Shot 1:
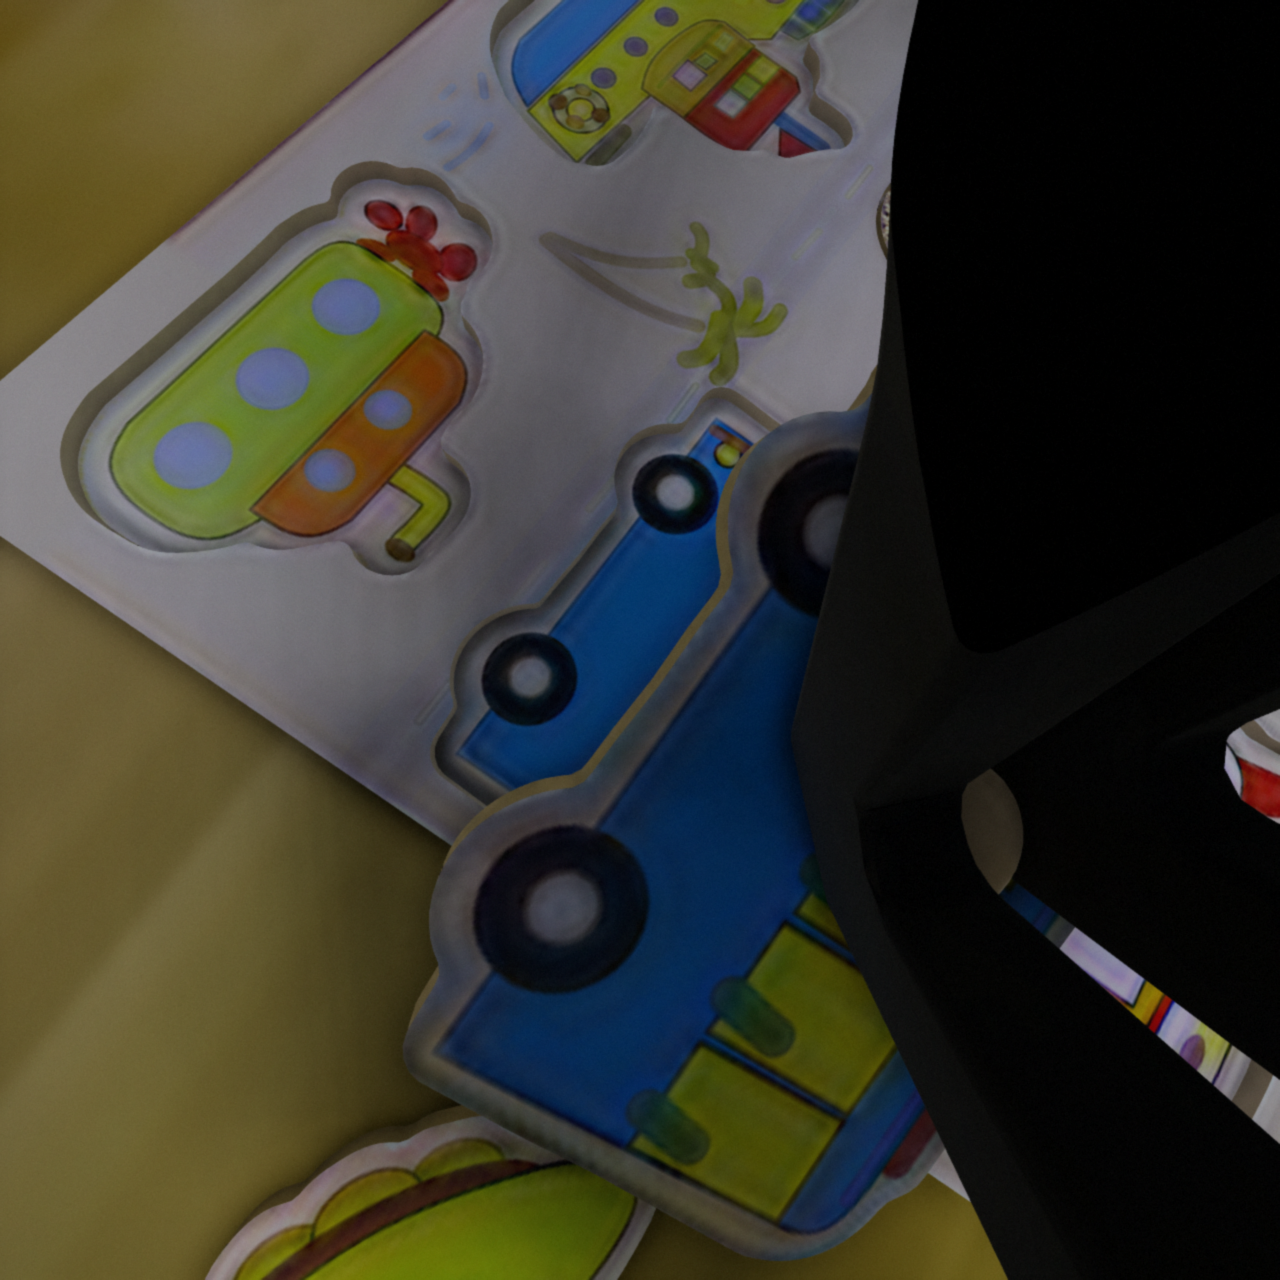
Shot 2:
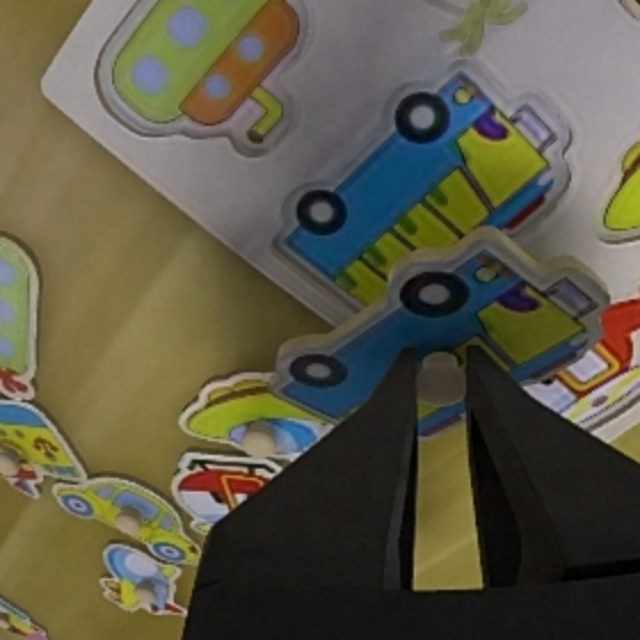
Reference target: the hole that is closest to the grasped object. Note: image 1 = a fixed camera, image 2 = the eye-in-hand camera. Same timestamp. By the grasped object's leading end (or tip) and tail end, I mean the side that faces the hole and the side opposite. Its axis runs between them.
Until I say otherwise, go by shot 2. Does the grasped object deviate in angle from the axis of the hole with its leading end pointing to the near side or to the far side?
Near side

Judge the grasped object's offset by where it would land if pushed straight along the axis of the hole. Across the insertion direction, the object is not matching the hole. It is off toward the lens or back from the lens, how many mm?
Back from the lens, 22.0 mm.

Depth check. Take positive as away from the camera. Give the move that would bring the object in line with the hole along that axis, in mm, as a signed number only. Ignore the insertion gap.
-22.0

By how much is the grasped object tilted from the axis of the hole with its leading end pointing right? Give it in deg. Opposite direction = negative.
2

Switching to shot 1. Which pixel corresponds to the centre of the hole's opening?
(713, 619)

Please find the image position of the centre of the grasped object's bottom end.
(861, 778)

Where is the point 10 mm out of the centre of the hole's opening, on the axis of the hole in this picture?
(732, 603)

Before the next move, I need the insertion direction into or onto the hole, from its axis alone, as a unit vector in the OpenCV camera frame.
[-0.13, 0.18, 0.98]

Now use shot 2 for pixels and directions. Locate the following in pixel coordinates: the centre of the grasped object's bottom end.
(437, 347)

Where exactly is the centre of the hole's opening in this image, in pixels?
(426, 202)

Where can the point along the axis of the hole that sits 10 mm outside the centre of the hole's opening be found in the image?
(428, 218)

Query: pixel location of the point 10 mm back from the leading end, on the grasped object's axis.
(439, 383)

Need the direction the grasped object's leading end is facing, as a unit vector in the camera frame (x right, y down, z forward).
[-0.04, -0.69, 0.73]

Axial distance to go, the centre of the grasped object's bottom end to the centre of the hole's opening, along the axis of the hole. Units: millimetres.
32.3 mm

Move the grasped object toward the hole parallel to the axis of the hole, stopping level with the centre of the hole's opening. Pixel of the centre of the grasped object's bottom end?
(430, 275)

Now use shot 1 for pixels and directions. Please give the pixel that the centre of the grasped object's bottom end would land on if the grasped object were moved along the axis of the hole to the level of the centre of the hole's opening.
(750, 767)
